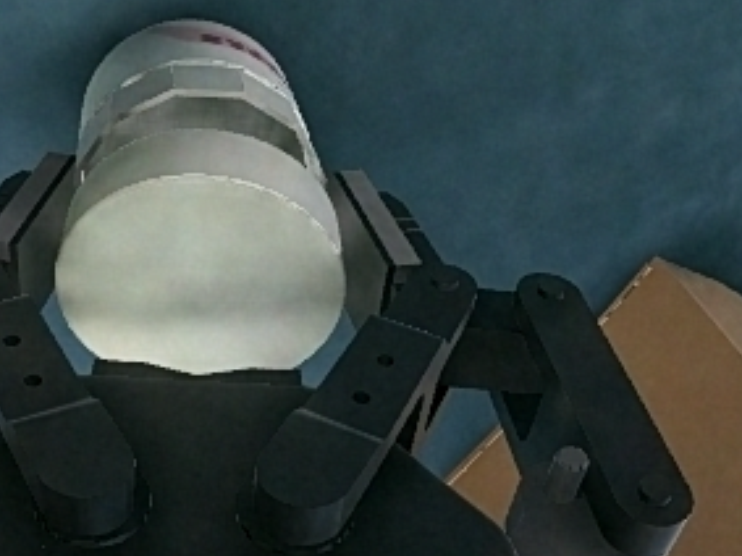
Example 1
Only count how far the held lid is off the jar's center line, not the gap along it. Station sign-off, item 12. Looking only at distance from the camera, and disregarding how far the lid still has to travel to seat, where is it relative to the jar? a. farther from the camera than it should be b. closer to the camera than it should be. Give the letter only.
a

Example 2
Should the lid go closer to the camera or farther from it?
Closer

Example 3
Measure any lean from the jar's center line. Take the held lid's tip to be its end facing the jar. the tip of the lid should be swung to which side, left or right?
left

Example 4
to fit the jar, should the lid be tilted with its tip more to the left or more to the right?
left

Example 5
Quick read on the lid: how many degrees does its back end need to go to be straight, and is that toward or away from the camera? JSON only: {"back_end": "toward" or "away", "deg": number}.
{"back_end": "toward", "deg": 7}
